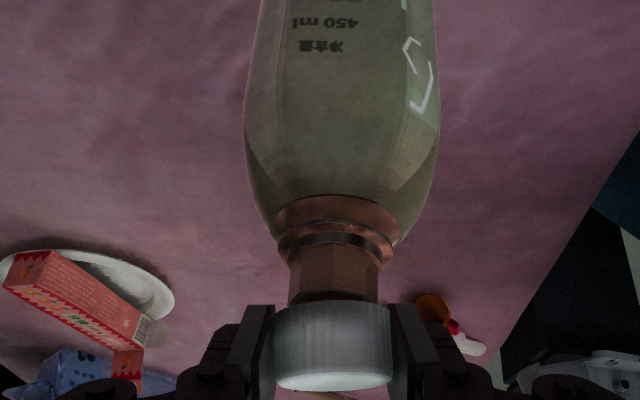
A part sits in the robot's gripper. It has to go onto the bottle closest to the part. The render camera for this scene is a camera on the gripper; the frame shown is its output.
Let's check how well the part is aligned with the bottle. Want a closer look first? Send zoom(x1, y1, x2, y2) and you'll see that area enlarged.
zoom(240, 170, 460, 390)
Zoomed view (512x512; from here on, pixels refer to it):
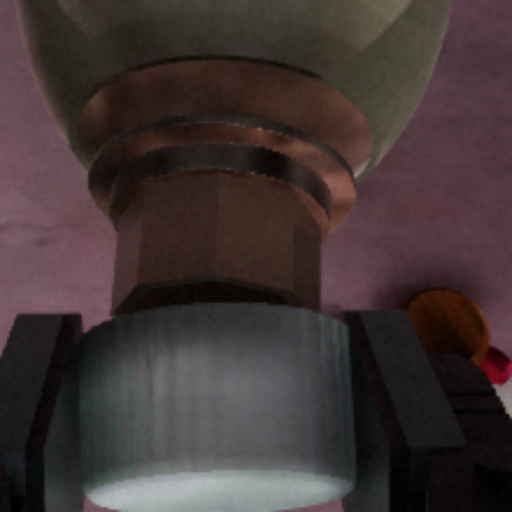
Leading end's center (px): (214, 338)
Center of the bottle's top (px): (215, 320)
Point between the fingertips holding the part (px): (212, 420)
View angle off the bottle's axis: 66°
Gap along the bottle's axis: 5 mm
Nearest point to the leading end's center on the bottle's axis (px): (213, 364)
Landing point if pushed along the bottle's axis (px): (216, 294)

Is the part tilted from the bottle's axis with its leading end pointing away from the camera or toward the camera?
Toward

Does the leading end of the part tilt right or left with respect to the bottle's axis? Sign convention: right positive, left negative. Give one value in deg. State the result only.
-5

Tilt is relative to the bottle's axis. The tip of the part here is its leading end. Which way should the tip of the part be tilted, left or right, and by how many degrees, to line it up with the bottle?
Right, 5 degrees

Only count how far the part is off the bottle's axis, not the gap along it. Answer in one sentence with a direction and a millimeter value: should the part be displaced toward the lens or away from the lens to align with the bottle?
It should be displaced 7 mm away from the lens.

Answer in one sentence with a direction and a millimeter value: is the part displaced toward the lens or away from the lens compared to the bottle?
It is displaced 7 mm toward the lens.
